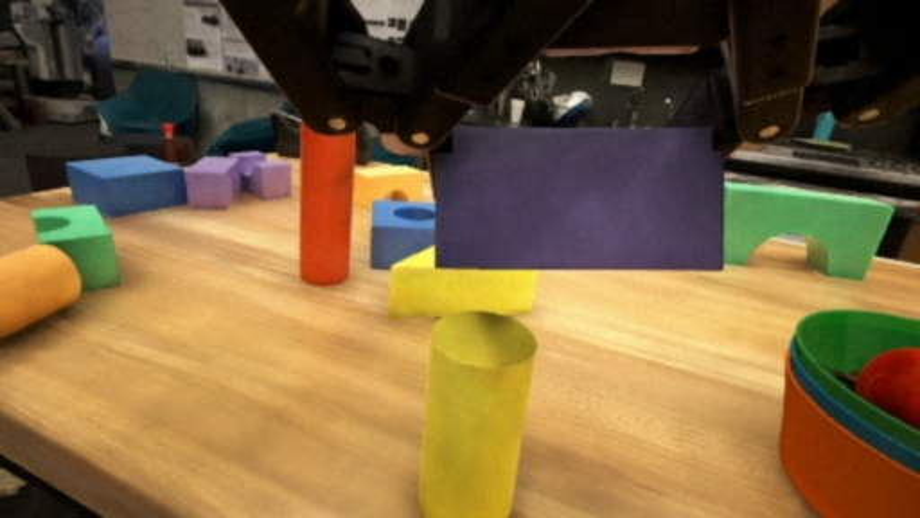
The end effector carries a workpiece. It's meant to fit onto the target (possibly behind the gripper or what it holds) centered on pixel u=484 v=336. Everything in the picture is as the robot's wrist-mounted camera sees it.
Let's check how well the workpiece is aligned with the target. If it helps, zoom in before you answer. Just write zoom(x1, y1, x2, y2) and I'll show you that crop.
zoom(380, 10, 800, 430)
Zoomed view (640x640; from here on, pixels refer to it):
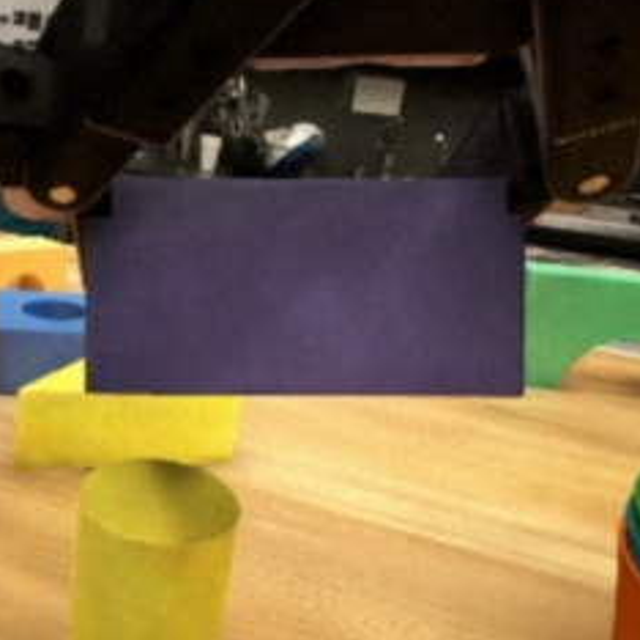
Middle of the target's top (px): (159, 496)
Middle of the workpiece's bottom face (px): (267, 394)
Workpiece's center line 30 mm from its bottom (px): (267, 258)
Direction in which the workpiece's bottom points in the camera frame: [0.00, 1.00, 0.00]
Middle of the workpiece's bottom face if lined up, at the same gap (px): (173, 385)
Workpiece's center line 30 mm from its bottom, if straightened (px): (291, 260)
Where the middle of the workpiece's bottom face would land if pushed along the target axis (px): (247, 504)
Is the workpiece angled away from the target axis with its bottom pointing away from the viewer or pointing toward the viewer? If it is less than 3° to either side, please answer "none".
Toward
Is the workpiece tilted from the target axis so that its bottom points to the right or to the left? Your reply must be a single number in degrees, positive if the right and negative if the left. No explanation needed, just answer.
8
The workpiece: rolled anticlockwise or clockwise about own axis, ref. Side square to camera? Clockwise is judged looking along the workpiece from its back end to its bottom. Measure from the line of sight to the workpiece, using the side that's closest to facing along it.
Anticlockwise
